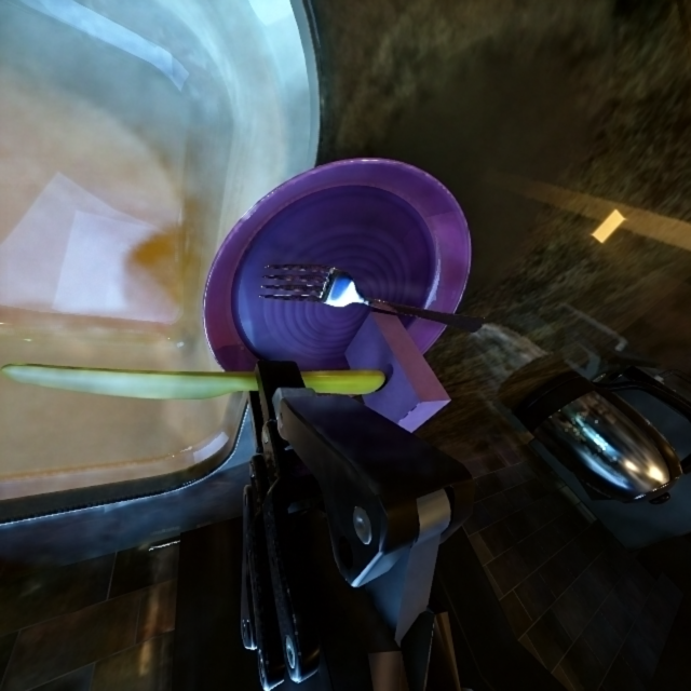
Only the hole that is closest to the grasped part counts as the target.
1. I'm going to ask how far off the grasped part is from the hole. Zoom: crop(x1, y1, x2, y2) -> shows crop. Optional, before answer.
crop(270, 290, 440, 460)
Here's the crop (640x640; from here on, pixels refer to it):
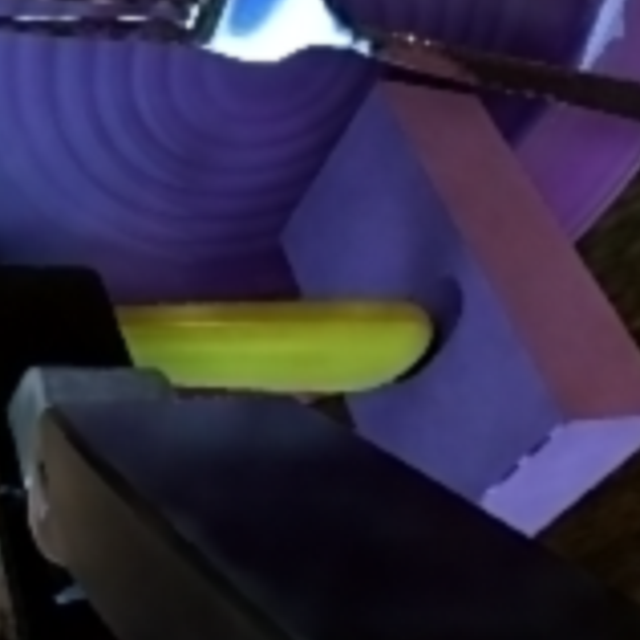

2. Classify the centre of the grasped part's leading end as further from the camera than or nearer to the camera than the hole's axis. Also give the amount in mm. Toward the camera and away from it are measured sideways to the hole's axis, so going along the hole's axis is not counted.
Nearer, 1.6 mm

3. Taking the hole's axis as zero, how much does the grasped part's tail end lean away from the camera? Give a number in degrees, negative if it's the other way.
1

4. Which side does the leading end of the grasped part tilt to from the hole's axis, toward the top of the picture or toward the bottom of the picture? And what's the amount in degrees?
Down, 1 degree

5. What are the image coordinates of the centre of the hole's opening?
(420, 328)

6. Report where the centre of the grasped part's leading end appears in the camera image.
(420, 347)

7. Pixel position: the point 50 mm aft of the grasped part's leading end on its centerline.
(173, 343)

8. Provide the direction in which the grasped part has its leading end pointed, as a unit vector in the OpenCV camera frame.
[0.86, 0.08, 0.50]

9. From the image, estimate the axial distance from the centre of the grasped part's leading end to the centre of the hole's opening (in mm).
1.4 mm

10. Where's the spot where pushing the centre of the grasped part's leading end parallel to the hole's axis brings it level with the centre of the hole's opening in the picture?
(426, 347)

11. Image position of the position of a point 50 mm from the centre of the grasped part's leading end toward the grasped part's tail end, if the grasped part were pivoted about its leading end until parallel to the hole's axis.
(175, 349)

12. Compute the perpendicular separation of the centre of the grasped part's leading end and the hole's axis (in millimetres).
3.7 mm
